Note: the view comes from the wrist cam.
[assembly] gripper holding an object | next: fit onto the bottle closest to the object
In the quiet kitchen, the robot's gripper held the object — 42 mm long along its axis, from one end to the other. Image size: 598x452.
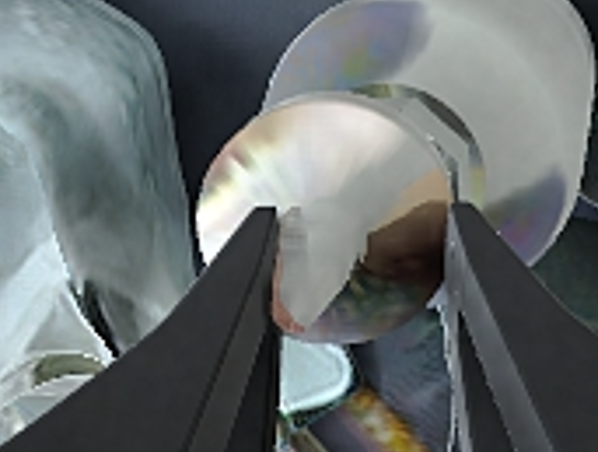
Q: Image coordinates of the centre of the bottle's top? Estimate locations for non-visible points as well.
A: [370, 197]
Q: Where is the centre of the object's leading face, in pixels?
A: [334, 204]
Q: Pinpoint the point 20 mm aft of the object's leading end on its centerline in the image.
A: [317, 249]
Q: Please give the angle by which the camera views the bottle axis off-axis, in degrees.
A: 25
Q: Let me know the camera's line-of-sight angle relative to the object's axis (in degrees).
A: 19
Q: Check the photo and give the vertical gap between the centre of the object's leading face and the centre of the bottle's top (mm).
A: 6.9
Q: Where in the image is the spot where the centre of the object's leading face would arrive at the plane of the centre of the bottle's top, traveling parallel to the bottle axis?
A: [348, 191]
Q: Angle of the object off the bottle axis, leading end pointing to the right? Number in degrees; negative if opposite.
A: -13
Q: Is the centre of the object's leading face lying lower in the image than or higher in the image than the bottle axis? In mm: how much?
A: 0.7 mm higher
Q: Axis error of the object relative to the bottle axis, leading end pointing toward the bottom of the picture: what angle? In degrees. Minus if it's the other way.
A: 2
